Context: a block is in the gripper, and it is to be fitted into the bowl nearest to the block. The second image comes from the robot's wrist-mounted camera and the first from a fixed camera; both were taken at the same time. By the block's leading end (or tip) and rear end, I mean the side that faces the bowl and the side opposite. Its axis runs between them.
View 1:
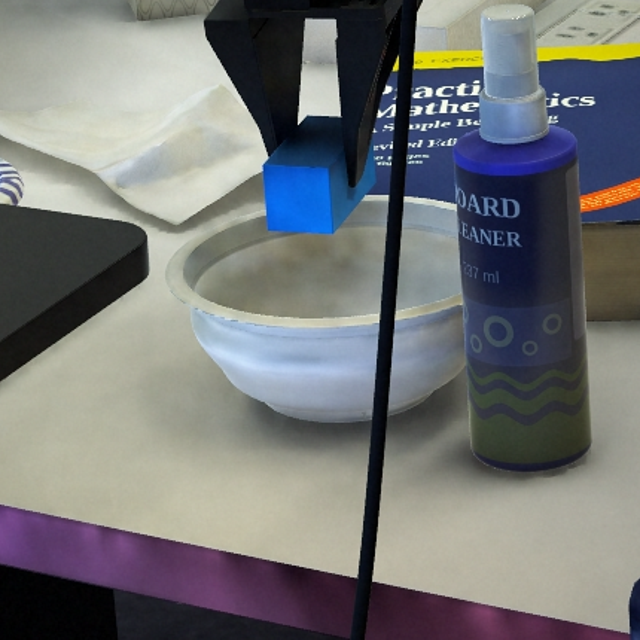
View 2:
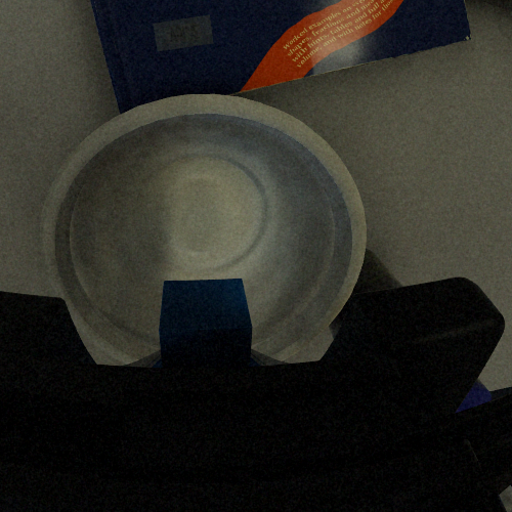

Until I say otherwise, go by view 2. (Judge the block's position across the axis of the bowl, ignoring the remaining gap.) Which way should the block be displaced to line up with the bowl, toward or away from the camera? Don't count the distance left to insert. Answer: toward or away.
toward
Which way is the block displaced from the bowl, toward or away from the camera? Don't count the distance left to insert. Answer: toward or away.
away
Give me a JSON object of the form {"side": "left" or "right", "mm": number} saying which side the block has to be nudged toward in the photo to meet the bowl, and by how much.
{"side": "right", "mm": 1.8}
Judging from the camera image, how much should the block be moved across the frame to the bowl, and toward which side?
1.8 mm toward the right
